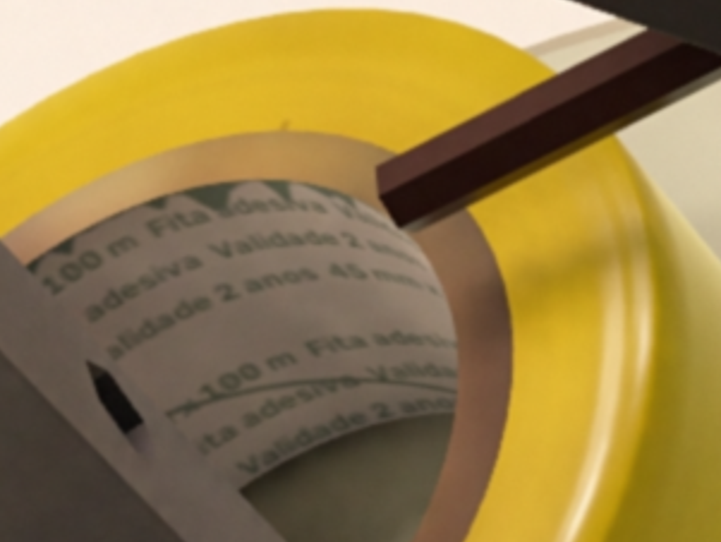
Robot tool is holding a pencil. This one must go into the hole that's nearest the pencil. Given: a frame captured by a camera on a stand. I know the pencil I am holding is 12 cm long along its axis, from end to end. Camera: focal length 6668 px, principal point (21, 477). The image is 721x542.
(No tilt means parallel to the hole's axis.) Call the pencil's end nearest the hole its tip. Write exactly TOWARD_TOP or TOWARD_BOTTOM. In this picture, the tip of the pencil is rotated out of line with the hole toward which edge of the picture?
TOWARD_TOP
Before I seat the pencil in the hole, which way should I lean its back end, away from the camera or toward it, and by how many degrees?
Away from the camera, by 13 degrees.
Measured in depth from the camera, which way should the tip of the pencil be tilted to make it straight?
Toward the camera
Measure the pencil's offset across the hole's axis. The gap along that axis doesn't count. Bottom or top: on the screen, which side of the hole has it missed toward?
top
